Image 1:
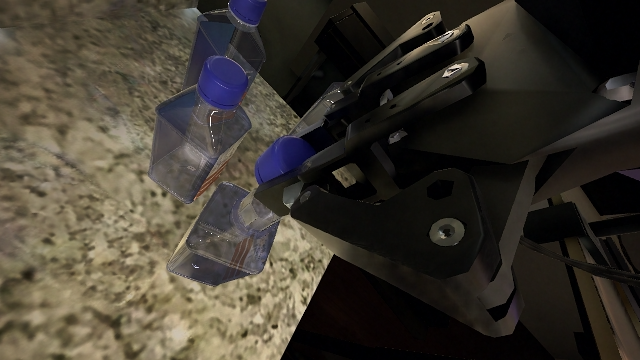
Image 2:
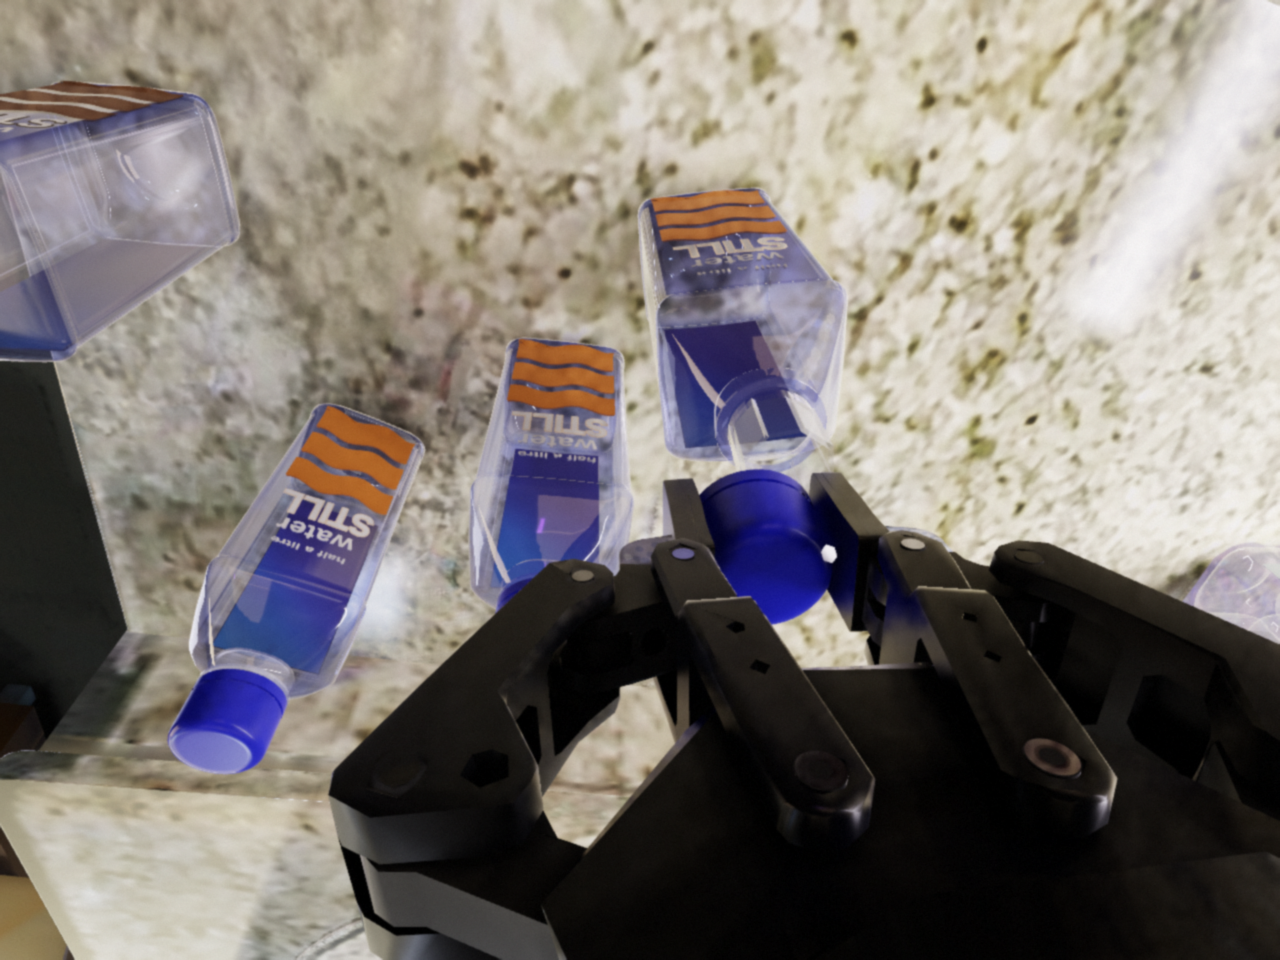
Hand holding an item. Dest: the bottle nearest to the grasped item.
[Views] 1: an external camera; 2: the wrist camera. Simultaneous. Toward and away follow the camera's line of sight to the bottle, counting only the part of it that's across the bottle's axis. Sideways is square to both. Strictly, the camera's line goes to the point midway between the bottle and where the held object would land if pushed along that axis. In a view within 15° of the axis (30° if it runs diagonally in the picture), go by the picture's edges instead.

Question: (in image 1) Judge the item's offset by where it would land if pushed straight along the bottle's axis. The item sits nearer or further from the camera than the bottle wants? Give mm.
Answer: Further, 9.3 mm.

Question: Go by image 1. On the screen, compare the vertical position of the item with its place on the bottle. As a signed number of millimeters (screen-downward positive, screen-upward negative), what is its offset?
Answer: -9.3 mm

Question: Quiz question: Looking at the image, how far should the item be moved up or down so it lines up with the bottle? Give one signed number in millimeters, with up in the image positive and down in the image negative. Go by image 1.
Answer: -9.3 mm

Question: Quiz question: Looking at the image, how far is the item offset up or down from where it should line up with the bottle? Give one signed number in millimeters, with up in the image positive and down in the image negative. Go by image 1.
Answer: +9.3 mm

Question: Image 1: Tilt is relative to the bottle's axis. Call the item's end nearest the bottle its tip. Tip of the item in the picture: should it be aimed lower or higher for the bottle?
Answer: lower
